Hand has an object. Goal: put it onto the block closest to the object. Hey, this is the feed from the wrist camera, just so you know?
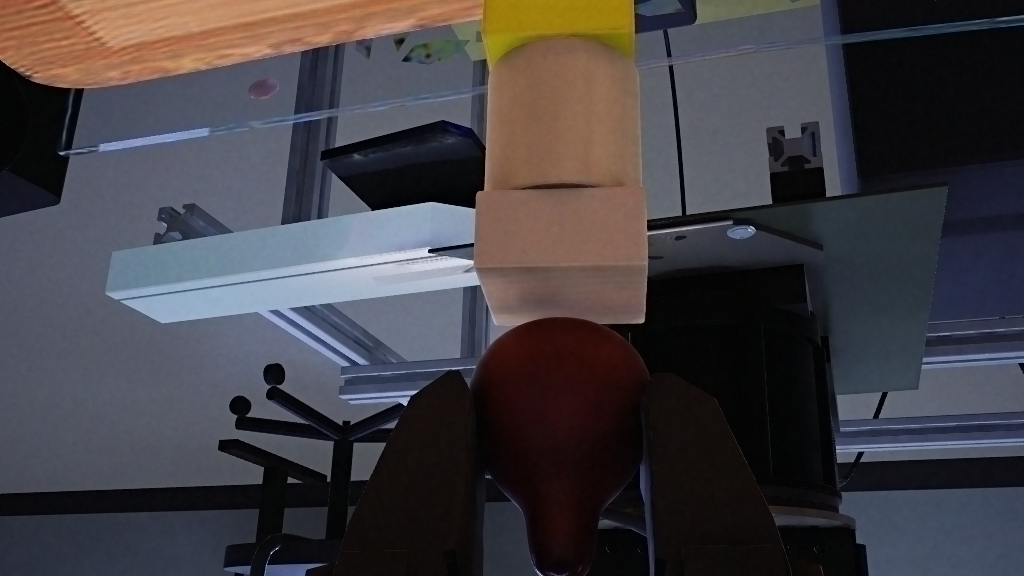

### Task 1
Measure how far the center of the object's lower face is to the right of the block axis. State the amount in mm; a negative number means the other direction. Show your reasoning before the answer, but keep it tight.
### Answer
Leading end at (560, 354), block at (564, 298)
Gap along the axis ≈ 9.6 mm
Pushed straight on, it lands at (560, 304)
Its miss has a component of 3.9 px to the left
Scale that way ≈ 5.5 px/mm
Offset = 3.9 / 5.5 = 0.7 mm
So: -0.7
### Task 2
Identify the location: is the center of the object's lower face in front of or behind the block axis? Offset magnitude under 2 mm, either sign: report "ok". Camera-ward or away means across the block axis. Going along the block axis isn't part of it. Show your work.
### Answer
Leading end at (560, 354), block at (564, 298)
Gap along the axis ≈ 9.6 mm
Pushed straight on, it lands at (560, 304)
Its miss has a component of 6.5 px away from the viewer
Scale that way ≈ 1.94 px/mm
Offset = 6.5 / 1.94 = 3.4 mm
So: behind
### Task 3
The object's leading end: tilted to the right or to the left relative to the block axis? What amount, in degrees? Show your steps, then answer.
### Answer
Leading end at (560, 354)
30 mm back along its center line: (561, 501)
If it were straight, that would be at (559, 523)
The difference has a component of 2.3 px to the right
At about 6.09 px/mm, that's 2.3 / 6.09 = 0.4 mm
Its rear end leans asin(0.4 / 30) = 1° that way, so its leading end points to the left
So: left, 1 degree
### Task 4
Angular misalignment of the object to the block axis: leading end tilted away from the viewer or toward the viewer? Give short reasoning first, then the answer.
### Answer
If it were straight, the object would be seen about 72° from end-on
It's seen about 51° from end-on
Its rear end leans 72 - 51 = 21° toward the viewer, so its leading end points away from the viewer
So: away
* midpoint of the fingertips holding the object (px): (560, 419)
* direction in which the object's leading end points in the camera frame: [0.03, -0.74, 0.67]
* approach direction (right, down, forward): [0.02, -0.93, 0.37]
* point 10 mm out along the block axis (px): (564, 350)
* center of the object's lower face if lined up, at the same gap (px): (564, 348)
